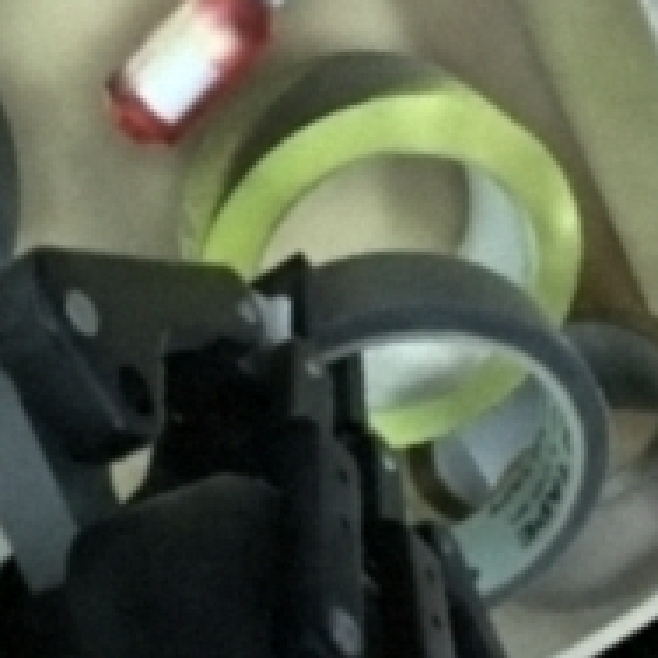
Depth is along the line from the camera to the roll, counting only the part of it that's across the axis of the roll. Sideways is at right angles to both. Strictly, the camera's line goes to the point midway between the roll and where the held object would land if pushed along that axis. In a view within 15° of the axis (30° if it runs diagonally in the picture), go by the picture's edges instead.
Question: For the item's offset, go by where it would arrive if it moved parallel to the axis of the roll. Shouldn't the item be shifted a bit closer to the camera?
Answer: Yes
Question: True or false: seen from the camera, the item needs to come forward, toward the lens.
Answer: True
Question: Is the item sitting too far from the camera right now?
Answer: Yes
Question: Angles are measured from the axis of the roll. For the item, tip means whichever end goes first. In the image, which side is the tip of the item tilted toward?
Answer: Right
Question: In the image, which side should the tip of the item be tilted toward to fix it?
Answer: Left
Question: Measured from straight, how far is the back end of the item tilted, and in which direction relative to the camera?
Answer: 3°, toward the camera
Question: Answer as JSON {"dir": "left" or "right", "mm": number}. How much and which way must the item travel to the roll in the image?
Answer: {"dir": "right", "mm": 19.9}
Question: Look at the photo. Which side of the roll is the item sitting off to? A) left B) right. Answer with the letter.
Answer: A
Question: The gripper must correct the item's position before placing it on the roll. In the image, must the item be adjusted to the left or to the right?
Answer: To the right
